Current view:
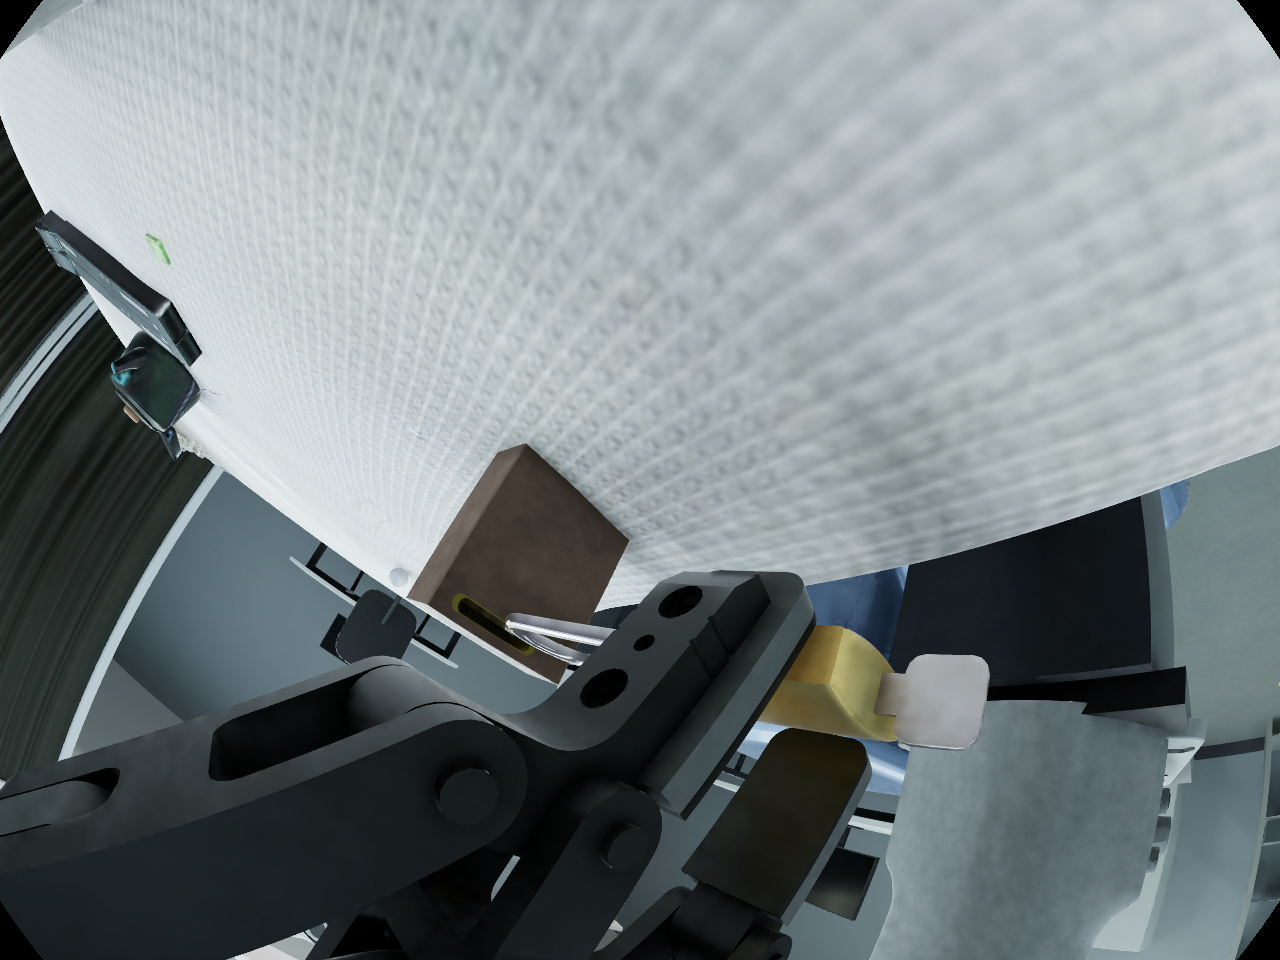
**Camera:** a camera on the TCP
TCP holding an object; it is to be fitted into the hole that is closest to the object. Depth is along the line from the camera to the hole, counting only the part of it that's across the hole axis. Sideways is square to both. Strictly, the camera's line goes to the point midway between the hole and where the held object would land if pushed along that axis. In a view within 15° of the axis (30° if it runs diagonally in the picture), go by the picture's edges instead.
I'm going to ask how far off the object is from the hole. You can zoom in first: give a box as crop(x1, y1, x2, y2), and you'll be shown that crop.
crop(400, 440, 880, 920)
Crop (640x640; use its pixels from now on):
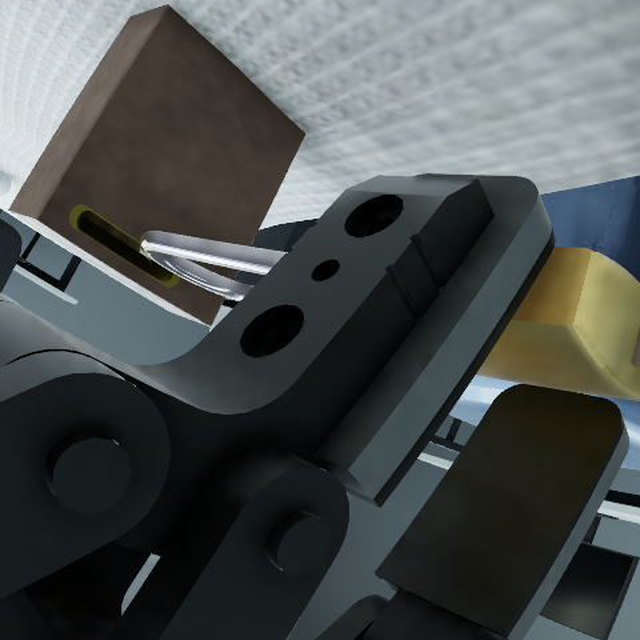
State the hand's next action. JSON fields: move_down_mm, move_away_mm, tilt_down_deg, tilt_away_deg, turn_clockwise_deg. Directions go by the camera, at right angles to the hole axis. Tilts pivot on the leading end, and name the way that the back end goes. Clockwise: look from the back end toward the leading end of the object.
{"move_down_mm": -0.3, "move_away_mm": 0.0, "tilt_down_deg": 1, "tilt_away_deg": -1, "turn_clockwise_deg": 2}
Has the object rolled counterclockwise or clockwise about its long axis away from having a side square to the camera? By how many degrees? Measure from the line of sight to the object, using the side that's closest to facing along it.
Clockwise, 15°
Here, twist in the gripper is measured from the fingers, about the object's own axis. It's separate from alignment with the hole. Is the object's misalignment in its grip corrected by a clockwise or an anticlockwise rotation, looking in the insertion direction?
Clockwise
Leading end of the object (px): (167, 260)
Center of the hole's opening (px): (127, 247)
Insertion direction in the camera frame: [-0.67, 0.10, 0.73]
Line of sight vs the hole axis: 28°
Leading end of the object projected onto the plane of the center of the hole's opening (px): (126, 249)
